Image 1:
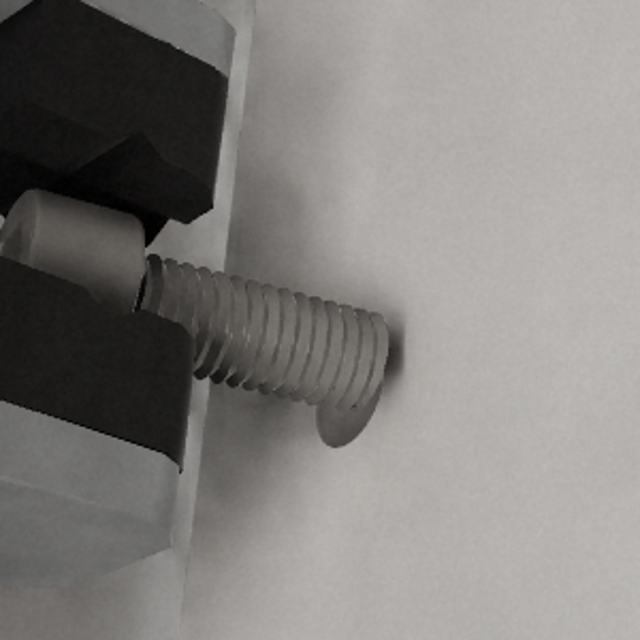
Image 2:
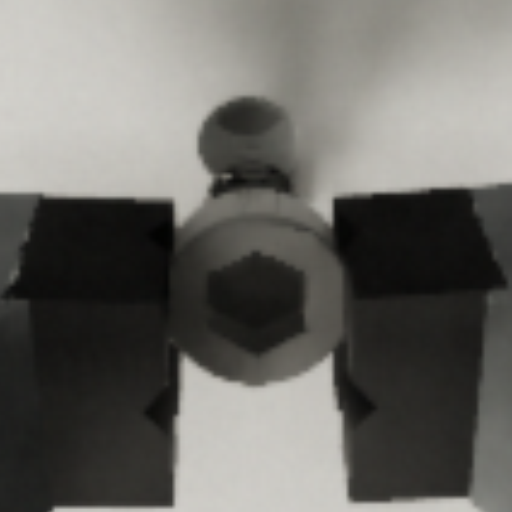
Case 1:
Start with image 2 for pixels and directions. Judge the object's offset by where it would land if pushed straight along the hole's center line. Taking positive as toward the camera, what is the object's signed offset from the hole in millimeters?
-5.1 mm
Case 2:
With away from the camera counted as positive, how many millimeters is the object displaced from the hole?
5.1 mm
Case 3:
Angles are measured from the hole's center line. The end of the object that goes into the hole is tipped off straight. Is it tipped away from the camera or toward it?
away
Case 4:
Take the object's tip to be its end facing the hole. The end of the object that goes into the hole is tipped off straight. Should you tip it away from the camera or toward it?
toward
